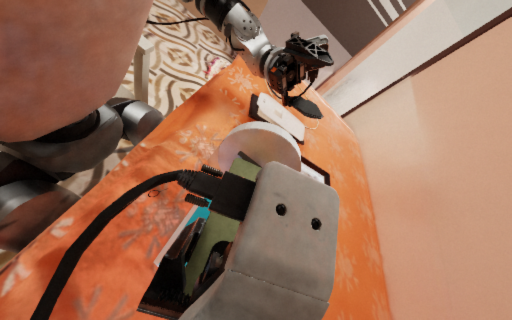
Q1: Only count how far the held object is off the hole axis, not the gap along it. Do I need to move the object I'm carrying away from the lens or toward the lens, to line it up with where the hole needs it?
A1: I need to move it away from the lens.

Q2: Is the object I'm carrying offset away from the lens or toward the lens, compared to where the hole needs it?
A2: It's offset toward the lens.

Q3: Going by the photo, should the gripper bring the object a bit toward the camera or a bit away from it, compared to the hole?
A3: A bit away from the camera, 4 mm.

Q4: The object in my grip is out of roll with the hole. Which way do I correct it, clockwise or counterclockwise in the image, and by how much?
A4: Clockwise, by 15°.

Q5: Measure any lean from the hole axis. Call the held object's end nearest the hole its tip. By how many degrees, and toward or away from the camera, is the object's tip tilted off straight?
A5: 11 degrees, toward the camera.
